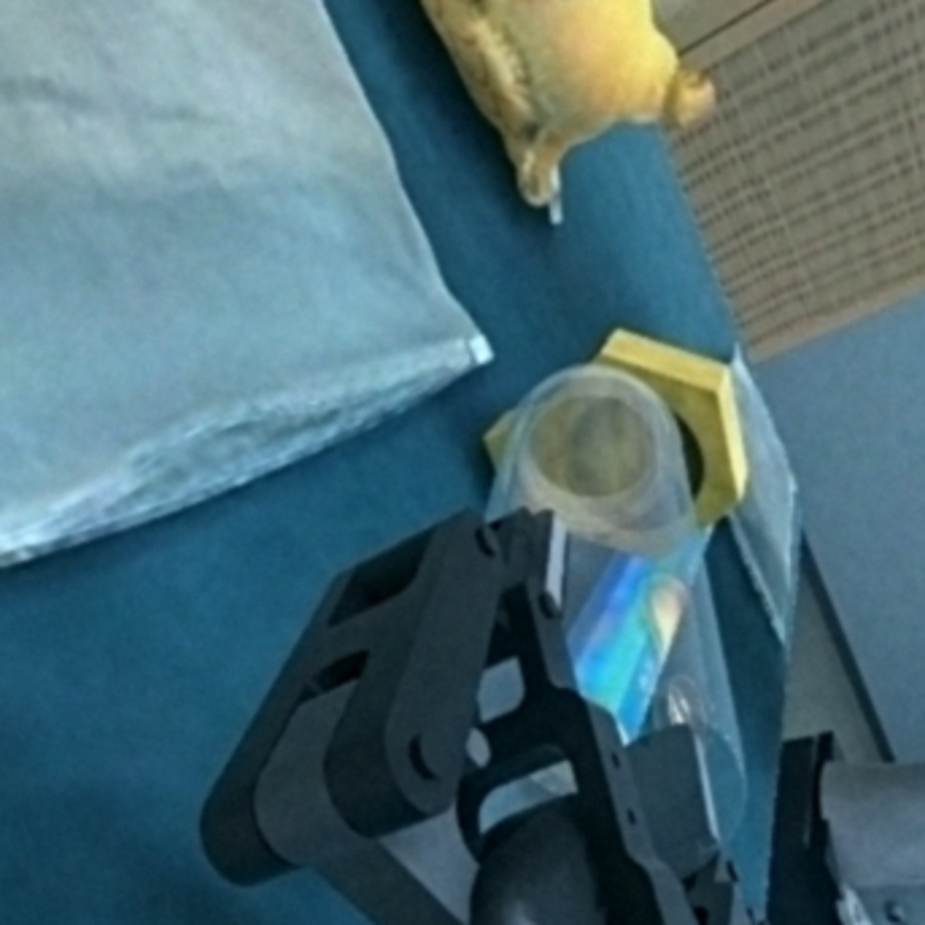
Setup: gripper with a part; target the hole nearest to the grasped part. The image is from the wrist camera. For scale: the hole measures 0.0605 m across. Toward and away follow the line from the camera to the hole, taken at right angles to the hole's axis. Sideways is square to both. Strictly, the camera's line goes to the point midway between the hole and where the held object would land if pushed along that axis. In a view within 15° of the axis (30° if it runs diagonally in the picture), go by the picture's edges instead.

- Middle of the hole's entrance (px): [631, 466]
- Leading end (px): [593, 436]
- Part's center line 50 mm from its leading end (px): [592, 492]
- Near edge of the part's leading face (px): [626, 370]
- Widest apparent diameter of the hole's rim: 145 px
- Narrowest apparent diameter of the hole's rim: 131 px
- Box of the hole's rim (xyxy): [561, 395, 703, 530]
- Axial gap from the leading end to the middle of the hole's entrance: 6.8 mm
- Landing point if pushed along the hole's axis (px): [597, 429]

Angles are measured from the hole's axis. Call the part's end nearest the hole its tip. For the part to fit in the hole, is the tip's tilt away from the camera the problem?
Yes

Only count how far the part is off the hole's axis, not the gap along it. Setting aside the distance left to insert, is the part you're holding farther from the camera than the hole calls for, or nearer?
Nearer

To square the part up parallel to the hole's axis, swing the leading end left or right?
Right

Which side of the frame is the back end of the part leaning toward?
Right

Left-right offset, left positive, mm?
19.6 mm
